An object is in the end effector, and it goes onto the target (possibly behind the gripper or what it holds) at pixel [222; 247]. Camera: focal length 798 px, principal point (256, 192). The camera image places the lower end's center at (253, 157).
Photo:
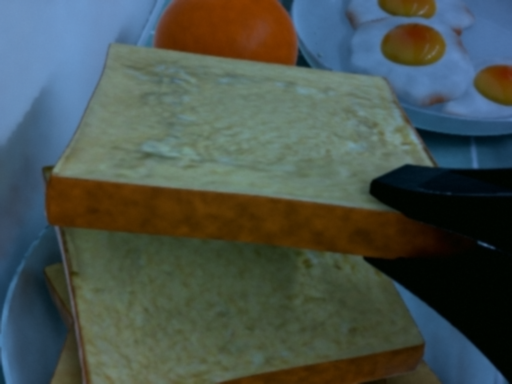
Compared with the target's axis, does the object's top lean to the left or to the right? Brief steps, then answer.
Lower end at (253, 157)
10 mm back along its center line: (258, 130)
If it were straight, that would be at (256, 133)
The difference has a component of 1.8 px to the right
At about 3.05 px/mm, that's 1.8 / 3.05 = 0.6 mm
Its top leans asin(0.6 / 10) = 3° that way, so its lower end points to the left
So: right

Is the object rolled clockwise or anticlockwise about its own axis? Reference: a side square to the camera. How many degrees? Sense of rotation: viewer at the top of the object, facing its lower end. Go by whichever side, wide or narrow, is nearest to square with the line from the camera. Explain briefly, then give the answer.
Across its lower end, its midline runs from (78, 137) to (419, 176)
Square to the camera, that would run from (83, 128) to (423, 186)
So it's rolled about 7° anticlockwise
So: anticlockwise, 7°

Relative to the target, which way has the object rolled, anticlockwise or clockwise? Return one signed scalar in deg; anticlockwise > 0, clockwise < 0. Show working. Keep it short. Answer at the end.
Across its lower end, its midline runs from (78, 137) to (419, 176)
Matched to the target, that would run from (78, 157) to (405, 157)
So it's rolled about 15° clockwise
So: -15

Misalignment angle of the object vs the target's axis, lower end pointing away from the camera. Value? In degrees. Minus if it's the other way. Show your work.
Lower end at (253, 157)
10 mm back along its center line: (258, 130)
If it were straight, that would be at (256, 133)
The difference has a component of 4.4 px further from the camera
At about 1.85 px/mm, that's 4.4 / 1.85 = 2.4 mm
Its top leans asin(2.4 / 10) = 14° that way, so its lower end points nearer to the camera
So: -14

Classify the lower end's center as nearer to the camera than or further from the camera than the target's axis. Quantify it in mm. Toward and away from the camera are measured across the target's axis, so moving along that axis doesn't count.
further, 9.3 mm

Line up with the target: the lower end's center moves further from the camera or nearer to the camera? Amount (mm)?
nearer, 9.3 mm

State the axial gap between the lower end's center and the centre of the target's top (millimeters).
34.9 mm

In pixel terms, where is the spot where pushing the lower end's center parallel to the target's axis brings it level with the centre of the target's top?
(245, 231)
